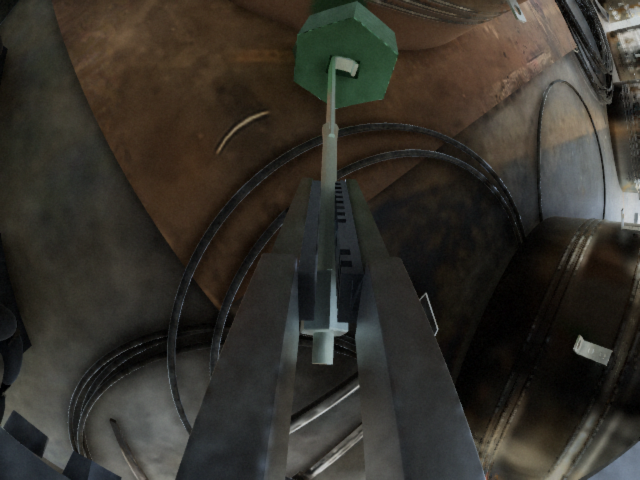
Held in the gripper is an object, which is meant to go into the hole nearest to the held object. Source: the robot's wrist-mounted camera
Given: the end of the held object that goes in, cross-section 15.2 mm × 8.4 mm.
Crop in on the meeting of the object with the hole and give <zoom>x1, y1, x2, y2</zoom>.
<zoom>280, 30, 380, 130</zoom>
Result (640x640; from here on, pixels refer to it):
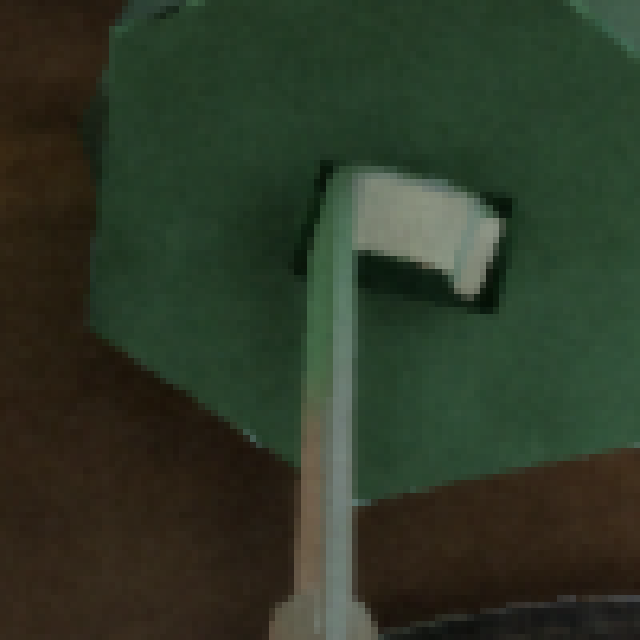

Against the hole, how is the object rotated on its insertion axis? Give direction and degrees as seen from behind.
Clockwise 5°

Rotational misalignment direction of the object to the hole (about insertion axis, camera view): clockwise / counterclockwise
clockwise

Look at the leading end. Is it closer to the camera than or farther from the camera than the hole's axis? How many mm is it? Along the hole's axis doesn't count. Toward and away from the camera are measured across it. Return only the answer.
closer, 4 mm

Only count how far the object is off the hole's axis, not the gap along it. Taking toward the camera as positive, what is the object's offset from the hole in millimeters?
4 mm

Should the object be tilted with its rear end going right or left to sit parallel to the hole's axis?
left

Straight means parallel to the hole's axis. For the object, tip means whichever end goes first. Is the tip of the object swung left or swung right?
It's swung left.

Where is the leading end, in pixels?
(403, 210)

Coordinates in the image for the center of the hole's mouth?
(404, 238)

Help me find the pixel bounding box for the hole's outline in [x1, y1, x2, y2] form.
[288, 159, 525, 316]

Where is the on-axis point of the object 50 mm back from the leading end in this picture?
(416, 529)

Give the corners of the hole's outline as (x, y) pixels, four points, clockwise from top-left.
(307, 159), (525, 202), (496, 316), (288, 275)

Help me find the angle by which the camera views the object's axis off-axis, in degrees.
26°

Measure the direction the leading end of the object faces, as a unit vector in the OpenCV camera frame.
[0.04, -0.88, 0.47]

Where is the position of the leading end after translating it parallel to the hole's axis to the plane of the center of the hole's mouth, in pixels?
(405, 204)
